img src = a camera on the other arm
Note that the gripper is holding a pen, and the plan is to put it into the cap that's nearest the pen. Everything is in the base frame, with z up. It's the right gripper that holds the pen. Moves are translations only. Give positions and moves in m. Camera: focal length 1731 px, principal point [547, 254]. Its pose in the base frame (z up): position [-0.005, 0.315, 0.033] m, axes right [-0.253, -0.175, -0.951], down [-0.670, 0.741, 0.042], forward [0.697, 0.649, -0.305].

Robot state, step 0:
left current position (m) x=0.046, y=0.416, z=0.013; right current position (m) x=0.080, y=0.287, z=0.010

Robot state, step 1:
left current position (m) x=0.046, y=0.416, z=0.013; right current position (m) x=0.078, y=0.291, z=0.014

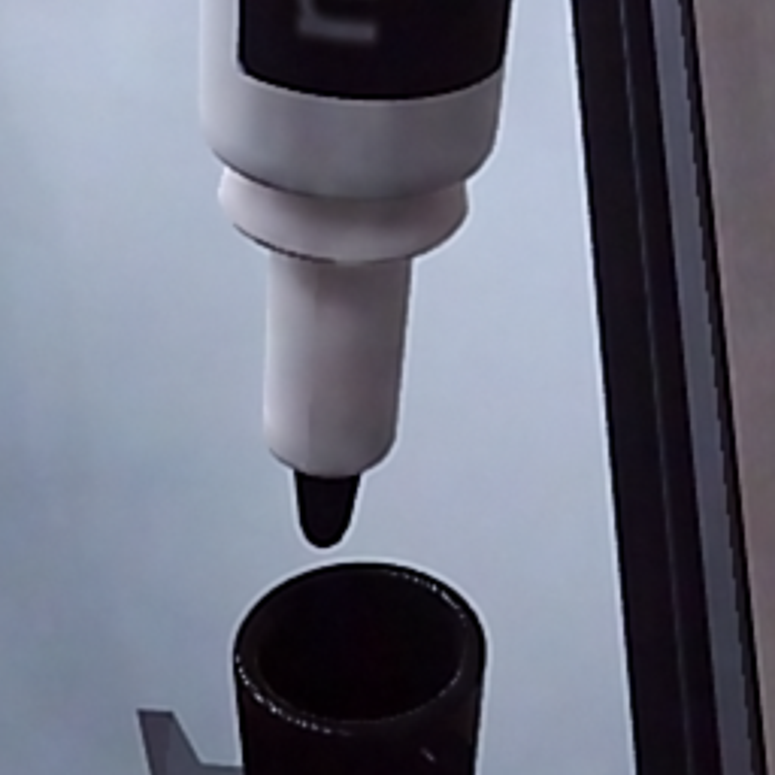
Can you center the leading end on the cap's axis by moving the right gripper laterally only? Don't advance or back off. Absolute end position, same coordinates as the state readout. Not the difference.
x=0.073, y=0.290, z=0.013
